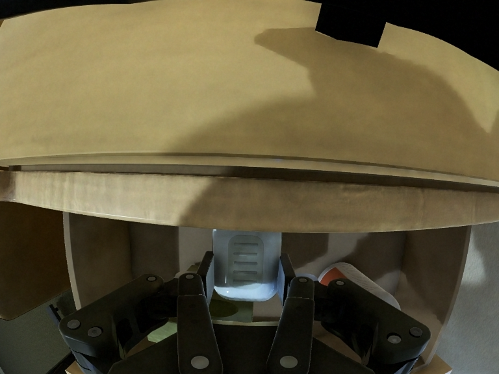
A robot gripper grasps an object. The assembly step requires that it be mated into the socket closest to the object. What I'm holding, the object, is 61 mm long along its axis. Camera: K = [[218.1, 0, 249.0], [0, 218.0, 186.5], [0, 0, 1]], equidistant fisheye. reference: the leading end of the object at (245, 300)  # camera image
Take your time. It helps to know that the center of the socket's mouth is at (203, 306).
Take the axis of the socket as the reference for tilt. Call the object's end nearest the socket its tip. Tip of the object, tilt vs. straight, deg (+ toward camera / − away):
4°

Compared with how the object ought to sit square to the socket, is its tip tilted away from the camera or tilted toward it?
Toward it

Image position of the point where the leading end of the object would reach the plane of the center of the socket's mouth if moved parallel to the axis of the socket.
(245, 304)

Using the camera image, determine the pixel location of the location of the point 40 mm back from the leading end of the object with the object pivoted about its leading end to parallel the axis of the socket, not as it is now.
(248, 246)

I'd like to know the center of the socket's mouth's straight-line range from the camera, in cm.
15.6 cm

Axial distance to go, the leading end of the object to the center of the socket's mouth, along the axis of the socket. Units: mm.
3.8 mm
